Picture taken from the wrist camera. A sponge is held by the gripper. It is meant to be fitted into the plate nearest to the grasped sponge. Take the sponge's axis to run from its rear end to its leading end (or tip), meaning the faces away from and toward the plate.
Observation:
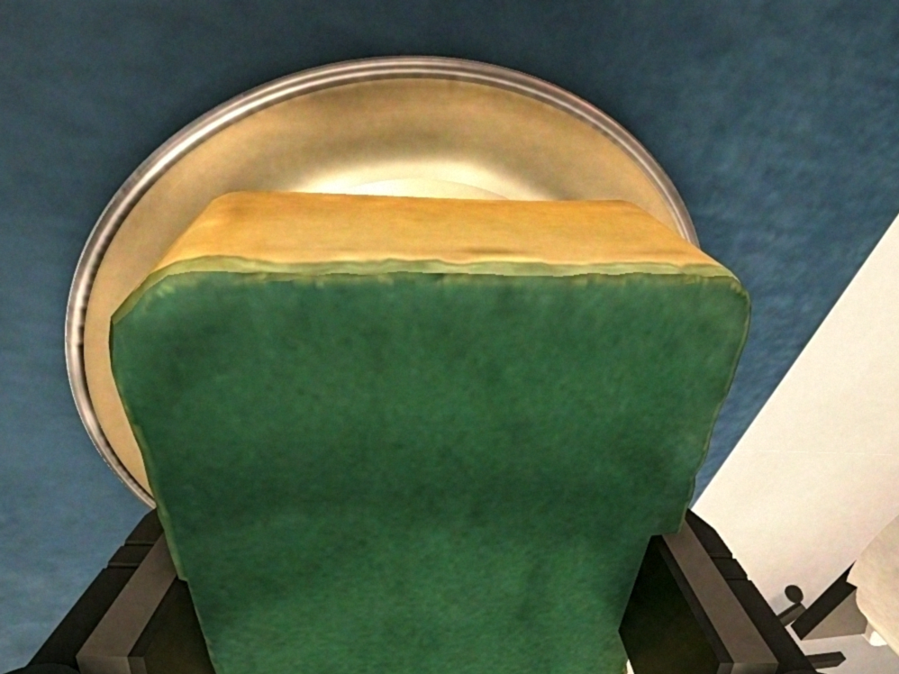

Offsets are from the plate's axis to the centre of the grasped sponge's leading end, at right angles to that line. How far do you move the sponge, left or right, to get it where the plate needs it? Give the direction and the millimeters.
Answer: 2 mm right
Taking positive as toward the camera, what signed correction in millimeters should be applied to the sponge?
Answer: -1 mm
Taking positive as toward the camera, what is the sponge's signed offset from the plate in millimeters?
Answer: +1 mm
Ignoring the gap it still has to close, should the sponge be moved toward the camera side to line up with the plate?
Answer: No
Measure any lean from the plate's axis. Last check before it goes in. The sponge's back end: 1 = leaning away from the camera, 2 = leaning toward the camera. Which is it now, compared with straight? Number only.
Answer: 2
